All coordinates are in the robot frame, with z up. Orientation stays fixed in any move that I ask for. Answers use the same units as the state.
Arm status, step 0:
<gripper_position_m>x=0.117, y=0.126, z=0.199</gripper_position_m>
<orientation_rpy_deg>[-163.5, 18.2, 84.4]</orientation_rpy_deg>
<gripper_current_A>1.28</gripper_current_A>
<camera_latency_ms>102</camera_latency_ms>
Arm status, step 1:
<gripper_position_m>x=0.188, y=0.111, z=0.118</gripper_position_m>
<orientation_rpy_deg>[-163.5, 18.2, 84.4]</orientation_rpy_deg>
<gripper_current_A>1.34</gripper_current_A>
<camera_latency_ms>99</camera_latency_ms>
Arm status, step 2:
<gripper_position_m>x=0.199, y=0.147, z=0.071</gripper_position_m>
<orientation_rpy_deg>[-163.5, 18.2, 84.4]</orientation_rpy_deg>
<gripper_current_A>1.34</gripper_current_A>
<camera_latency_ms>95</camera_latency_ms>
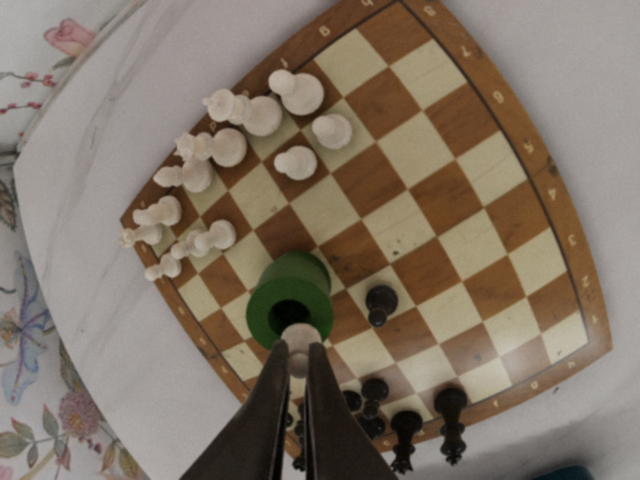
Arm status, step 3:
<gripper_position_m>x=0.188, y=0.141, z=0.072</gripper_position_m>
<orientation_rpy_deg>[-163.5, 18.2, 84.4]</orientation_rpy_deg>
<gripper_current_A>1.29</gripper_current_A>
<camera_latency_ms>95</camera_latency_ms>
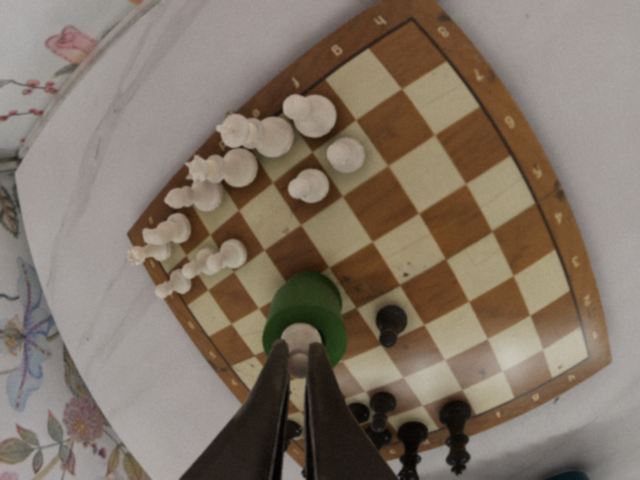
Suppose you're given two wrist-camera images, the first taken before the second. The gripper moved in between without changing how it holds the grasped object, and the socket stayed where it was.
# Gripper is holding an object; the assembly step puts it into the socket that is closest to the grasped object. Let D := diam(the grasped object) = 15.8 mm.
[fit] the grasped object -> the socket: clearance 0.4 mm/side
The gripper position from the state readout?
x=0.188, y=0.141, z=0.072
